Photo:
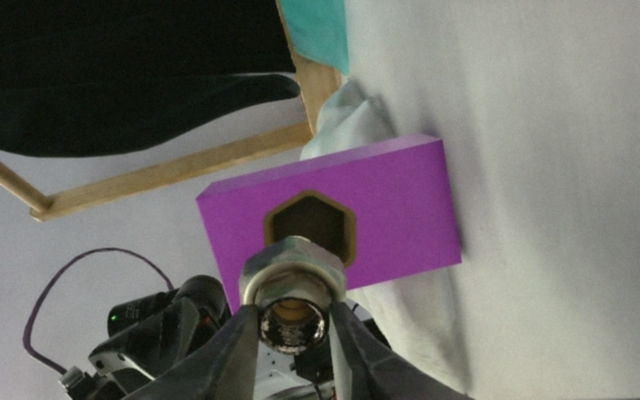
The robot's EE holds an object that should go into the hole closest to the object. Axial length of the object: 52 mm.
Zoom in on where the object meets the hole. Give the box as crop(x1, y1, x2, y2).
crop(200, 140, 450, 390)
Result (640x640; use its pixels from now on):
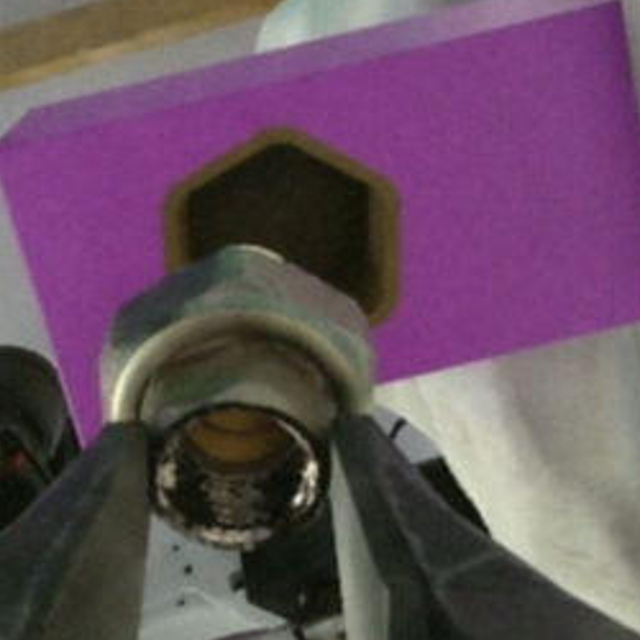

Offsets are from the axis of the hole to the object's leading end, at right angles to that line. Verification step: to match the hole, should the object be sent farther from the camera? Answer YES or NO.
YES

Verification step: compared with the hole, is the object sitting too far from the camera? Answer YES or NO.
NO

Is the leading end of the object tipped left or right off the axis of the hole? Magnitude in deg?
1° right

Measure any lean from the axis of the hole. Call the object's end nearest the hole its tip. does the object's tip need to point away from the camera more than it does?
yes

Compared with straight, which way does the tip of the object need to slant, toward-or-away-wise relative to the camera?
Away from the camera
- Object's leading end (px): (243, 291)
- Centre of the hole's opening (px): (282, 253)
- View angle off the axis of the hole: 19°
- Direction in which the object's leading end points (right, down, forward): [-0.04, -0.36, 0.93]
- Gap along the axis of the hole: 27 mm
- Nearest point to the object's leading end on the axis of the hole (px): (287, 303)
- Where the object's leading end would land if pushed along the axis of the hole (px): (243, 243)
